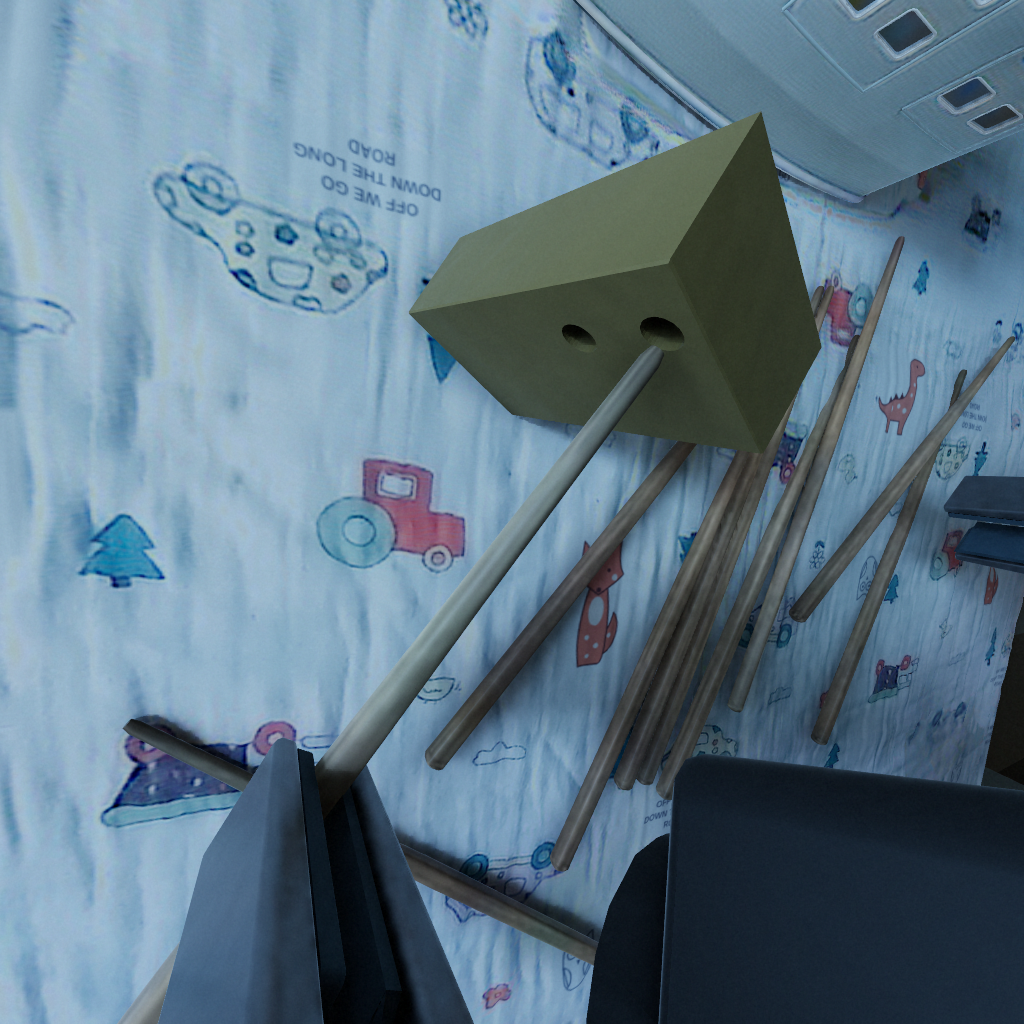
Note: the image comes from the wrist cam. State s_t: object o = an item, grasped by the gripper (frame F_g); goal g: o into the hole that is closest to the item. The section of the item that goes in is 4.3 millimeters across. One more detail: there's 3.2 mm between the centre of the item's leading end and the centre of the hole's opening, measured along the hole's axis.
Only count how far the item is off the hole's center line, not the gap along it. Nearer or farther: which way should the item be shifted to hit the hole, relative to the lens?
Farther
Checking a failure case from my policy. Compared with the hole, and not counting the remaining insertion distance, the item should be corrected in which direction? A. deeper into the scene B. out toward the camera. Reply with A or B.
A
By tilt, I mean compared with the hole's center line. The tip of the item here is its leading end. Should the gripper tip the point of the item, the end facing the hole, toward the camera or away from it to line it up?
Away from it
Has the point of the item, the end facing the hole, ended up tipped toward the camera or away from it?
Toward the camera
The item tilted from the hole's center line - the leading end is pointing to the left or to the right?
right
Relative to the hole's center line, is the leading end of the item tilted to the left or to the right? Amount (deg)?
right, 6°
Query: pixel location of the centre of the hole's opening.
[661, 334]
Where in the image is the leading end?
[657, 350]
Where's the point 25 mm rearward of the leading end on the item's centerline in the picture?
[561, 476]
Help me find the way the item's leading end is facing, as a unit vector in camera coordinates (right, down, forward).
[0.60, -0.79, -0.07]
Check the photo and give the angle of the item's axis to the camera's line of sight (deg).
68°
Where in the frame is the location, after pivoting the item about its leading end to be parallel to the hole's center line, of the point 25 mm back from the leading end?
[578, 482]
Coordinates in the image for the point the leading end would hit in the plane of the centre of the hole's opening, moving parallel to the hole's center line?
[667, 334]
